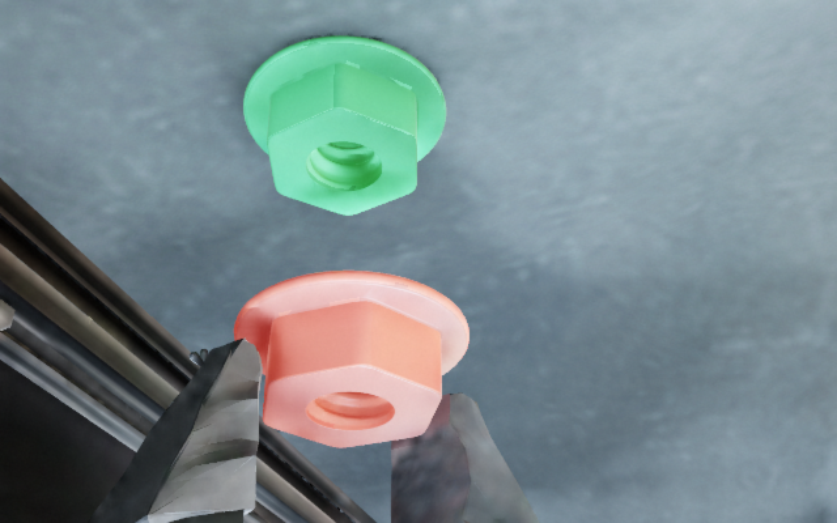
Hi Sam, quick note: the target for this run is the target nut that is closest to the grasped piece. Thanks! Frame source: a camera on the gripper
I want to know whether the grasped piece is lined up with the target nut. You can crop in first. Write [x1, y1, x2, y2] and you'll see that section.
[110, 40, 550, 480]
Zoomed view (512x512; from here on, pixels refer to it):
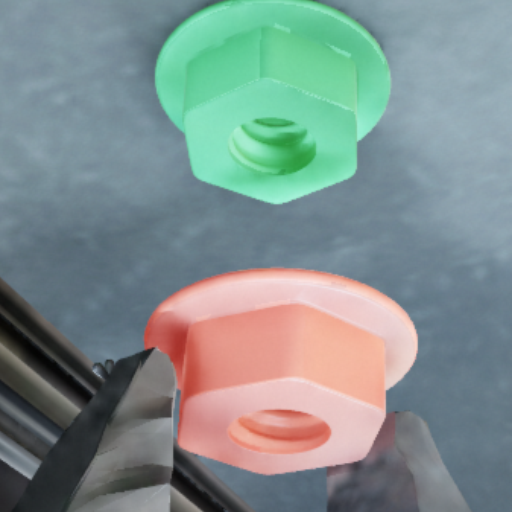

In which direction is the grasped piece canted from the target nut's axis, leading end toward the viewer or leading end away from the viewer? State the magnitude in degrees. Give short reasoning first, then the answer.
If it were straight, the grasped piece would be seen about 60° from end-on
It's seen about 60° from end-on
Its tail end leans 60 - 60 = 0°
=> 0°

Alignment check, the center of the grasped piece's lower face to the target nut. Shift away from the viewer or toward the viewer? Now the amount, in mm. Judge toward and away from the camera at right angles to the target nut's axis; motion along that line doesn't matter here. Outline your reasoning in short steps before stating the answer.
Leading end at [282, 340], target nut at [271, 148]
Gap along the axis ≈ 29.4 mm
Pushed straight on, it lands at [285, 161]
Its miss has a component of 13.1 px away from the viewer
Scale that way ≈ 4.59 px/mm
Offset = 13.1 / 4.59 = 2.9 mm
=> toward, 2.9 mm
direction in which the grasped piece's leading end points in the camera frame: [-0.02, -0.82, 0.57]
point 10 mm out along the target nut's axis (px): [269, 204]
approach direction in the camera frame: [-0.02, -0.82, 0.57]
